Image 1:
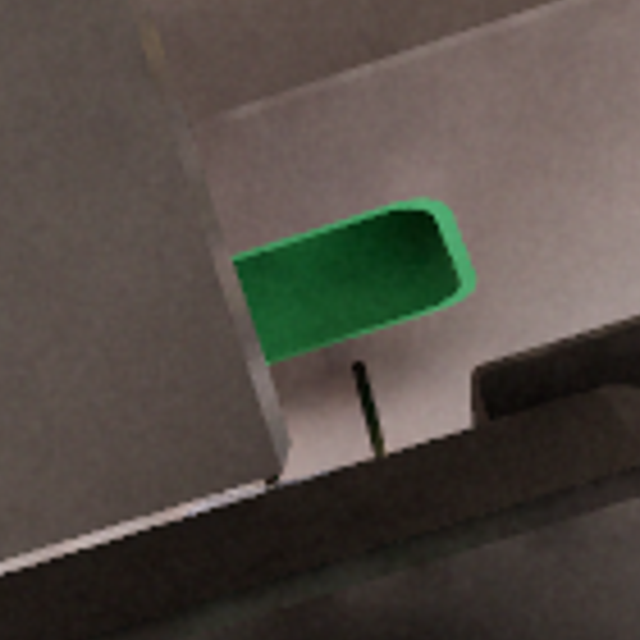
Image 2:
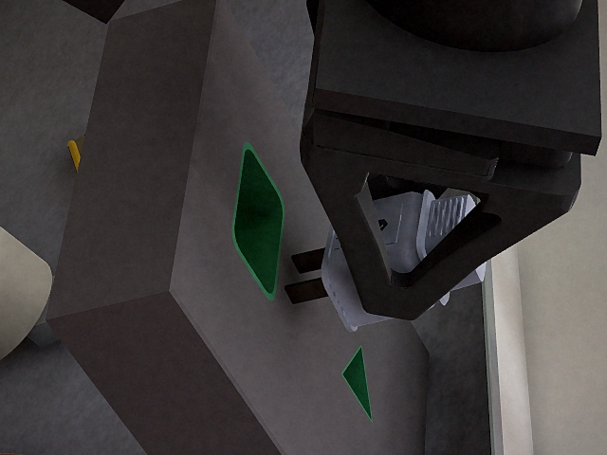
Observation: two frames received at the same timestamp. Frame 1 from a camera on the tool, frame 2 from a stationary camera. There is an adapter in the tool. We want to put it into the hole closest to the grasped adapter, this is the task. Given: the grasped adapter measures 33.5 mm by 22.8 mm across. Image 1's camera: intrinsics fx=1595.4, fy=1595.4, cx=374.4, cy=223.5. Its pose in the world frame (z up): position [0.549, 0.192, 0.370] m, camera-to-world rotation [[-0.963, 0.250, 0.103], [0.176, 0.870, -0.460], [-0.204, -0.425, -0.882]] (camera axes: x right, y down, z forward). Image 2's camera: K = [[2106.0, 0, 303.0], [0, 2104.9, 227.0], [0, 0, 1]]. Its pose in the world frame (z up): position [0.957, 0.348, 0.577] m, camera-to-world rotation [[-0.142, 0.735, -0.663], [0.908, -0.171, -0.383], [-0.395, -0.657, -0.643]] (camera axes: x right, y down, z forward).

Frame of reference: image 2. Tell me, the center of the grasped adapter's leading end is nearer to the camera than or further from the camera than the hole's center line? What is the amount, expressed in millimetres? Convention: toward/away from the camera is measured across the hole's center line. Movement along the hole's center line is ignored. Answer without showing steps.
12 mm further
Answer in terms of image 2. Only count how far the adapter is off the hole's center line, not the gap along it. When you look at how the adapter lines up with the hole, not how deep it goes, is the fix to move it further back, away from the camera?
No
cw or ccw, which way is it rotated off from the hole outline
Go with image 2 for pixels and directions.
cw
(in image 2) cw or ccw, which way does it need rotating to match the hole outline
ccw
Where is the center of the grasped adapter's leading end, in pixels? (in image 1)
(307, 383)
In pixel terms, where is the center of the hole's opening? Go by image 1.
(289, 302)
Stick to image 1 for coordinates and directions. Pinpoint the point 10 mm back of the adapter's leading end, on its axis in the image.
(325, 460)
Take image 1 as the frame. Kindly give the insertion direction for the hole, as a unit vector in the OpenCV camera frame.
[-0.24, -0.85, 0.47]
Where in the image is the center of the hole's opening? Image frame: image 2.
(259, 220)
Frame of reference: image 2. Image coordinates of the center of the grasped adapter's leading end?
(291, 279)
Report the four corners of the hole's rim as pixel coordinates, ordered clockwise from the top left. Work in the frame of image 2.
(246, 141), (283, 204), (272, 300), (232, 238)
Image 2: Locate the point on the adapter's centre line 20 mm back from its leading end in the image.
(358, 264)
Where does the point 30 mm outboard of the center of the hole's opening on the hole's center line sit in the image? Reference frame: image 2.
(361, 195)
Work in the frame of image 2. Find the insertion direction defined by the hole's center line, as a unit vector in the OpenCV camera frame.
[-0.92, 0.22, 0.34]
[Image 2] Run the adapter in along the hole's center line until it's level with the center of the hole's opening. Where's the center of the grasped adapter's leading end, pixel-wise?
(289, 280)
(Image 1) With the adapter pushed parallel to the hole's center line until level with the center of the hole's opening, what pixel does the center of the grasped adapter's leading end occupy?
(305, 378)
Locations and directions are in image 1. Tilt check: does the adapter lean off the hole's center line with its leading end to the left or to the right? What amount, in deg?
1° right
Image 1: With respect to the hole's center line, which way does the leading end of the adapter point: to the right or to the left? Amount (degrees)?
1° right
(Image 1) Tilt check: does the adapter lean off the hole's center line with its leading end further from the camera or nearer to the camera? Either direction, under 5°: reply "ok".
ok
